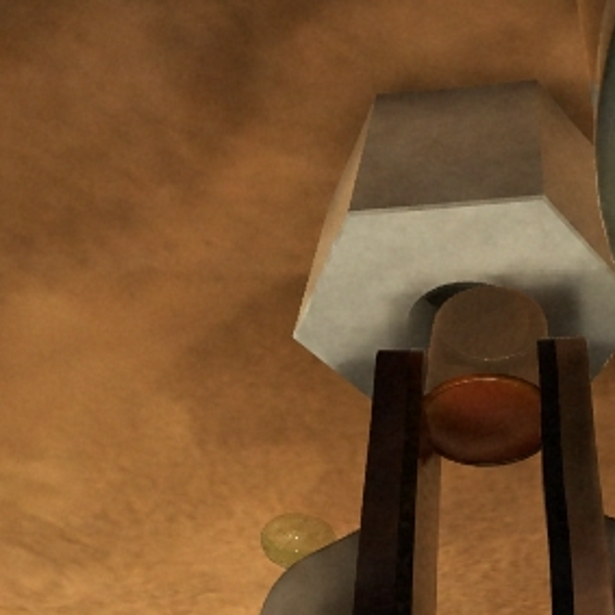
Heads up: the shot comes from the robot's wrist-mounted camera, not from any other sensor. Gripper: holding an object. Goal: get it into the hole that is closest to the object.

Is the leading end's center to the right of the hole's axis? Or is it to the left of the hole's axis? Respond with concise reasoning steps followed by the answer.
Leading end at [490, 323], hole at [467, 325]
Gap along the axis ≈ 1.6 mm
Pushed straight in, it lands at [490, 315]
Its miss has a component of 22.2 px right
Scale that way ≈ 6.13 px/mm
Offset = 22.2 / 6.13 = 3.6 mm
Answer: right
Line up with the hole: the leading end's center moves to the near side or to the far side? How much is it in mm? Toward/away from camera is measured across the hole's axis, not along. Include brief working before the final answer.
Leading end at [490, 323], hole at [467, 325]
Gap along the axis ≈ 1.6 mm
Pushed straight in, it lands at [490, 315]
Its miss has a component of 10.7 px to the near side
Scale that way ≈ 4.32 px/mm
Offset = 10.7 / 4.32 = 2.5 mm
Answer: 2.5 mm to the far side
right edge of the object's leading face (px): [547, 325]
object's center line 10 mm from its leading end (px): [488, 374]
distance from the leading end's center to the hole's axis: 4.4 mm
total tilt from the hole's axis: 1°
